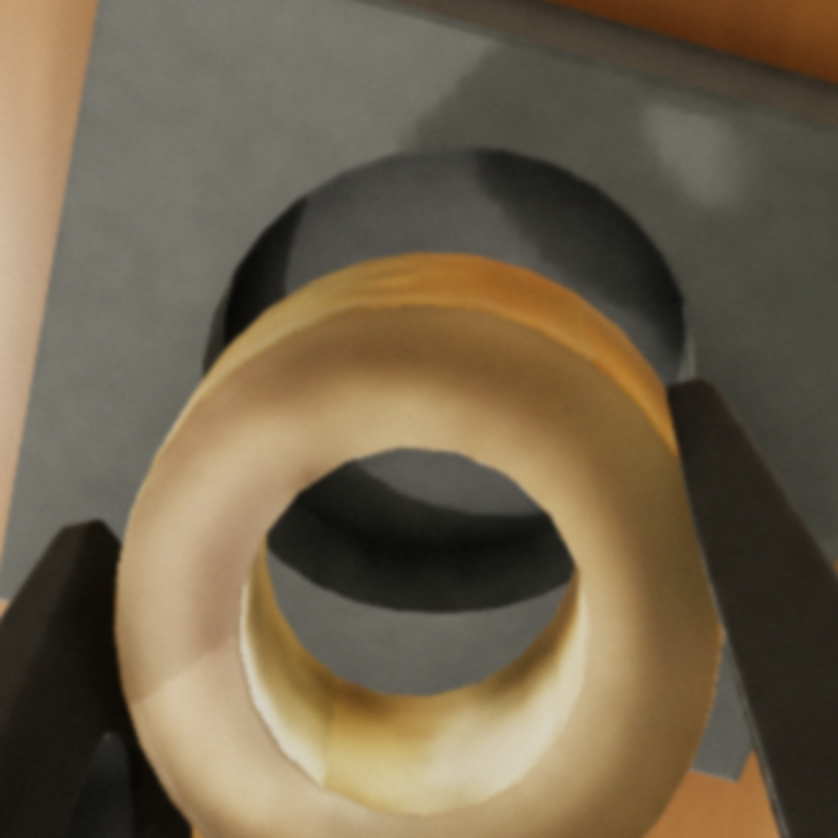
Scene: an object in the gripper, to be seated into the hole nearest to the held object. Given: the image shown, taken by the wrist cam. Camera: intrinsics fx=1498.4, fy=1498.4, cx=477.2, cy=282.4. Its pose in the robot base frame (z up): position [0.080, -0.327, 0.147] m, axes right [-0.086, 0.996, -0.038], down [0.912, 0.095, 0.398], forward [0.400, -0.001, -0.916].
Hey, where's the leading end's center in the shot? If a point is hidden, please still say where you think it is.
[418, 541]
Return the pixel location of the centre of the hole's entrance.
[444, 396]
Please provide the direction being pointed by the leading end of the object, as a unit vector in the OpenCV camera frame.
[0.08, -0.20, 0.98]
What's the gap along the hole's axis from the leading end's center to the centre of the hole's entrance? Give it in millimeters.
29.4 mm
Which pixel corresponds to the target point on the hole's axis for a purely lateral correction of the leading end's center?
[422, 570]
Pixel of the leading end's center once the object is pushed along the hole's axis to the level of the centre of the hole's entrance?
[441, 371]
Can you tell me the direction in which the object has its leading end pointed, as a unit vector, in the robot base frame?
[0.20, 0.06, -0.98]
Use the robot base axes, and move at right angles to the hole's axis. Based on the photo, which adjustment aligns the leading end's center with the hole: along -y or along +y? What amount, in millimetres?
+y, 0.5 mm
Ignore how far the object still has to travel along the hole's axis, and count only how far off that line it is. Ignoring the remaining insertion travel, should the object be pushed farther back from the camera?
Yes.
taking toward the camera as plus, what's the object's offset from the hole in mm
+2.7 mm
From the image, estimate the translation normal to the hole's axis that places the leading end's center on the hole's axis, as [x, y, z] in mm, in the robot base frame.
[2.7, 0.5, 0.0]
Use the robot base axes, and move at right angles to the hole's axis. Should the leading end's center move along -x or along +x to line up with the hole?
+x
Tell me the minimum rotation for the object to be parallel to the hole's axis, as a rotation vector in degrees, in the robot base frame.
[-3, 12, 0]
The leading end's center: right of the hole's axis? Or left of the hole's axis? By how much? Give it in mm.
Left, 0.6 mm
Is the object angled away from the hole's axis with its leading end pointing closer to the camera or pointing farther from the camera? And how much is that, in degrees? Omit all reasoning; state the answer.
Farther, 11.4°
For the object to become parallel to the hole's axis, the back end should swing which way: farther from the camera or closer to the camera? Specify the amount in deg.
Farther, 11.4°
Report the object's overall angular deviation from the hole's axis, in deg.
12.1°
